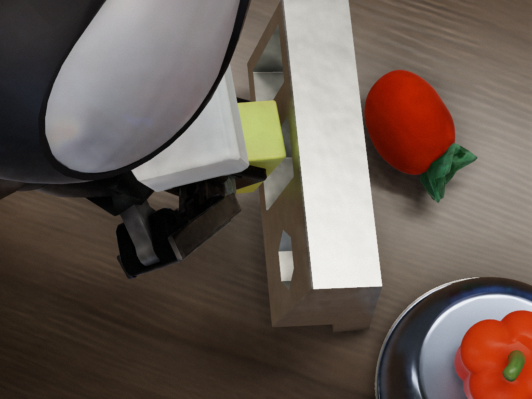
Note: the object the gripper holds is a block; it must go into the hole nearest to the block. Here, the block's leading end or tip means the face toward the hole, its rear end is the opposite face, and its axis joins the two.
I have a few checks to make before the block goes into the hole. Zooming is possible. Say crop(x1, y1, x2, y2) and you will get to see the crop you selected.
crop(160, 0, 420, 260)
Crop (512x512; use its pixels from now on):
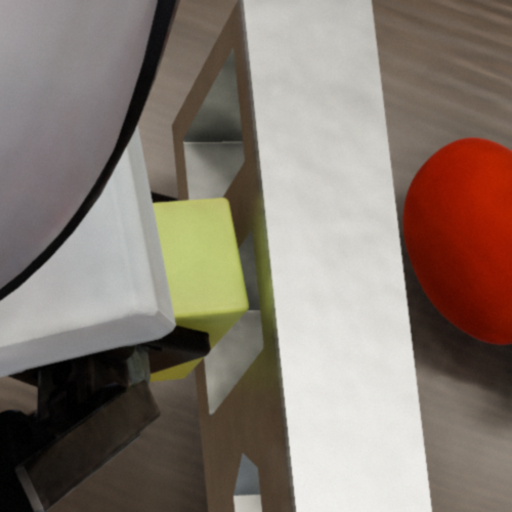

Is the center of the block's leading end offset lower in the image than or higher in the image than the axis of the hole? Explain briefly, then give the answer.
Leading end at [207, 290], hole at [230, 327]
Gap along the axis ≈ 5.3 mm
Pushed straight in, it lands at [227, 290]
Its miss has a component of 36.5 px up in the image
Scale that way ≈ 3.93 px/mm
Offset = 36.5 / 3.93 = 9.3 mm
Answer: Higher

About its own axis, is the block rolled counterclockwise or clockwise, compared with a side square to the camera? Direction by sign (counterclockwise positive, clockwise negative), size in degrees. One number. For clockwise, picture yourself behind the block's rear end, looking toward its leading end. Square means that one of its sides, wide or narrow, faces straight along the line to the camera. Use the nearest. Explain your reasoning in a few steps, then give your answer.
Across its leading end, its midline runs from [197, 236] to [218, 346]
Square to the camera, that would run from [201, 232] to [213, 348]
So it's rolled about 17° counterclockwise
Answer: +17

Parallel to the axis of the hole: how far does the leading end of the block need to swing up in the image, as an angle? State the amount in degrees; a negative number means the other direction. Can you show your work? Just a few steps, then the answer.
Leading end at [207, 290]
10 mm back along its center line: [170, 294]
If it were straight, that would be at [169, 291]
The difference has a component of 3.0 px down in the image
At about 3.95 px/mm, that's 3.0 / 3.95 = 0.8 mm
Its rear end leans asin(0.8 / 10) = 5° that way, so its leading end points up in the image
Answer: -5

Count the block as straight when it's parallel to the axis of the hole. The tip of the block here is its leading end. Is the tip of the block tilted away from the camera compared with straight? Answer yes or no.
yes

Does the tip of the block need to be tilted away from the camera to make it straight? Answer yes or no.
no

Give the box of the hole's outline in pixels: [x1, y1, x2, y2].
[199, 228, 263, 418]

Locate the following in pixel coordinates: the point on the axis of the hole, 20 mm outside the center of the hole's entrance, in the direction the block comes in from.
[153, 328]

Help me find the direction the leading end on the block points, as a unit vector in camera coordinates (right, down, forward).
[0.95, -0.10, 0.30]

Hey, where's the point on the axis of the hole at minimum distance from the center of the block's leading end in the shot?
[209, 327]
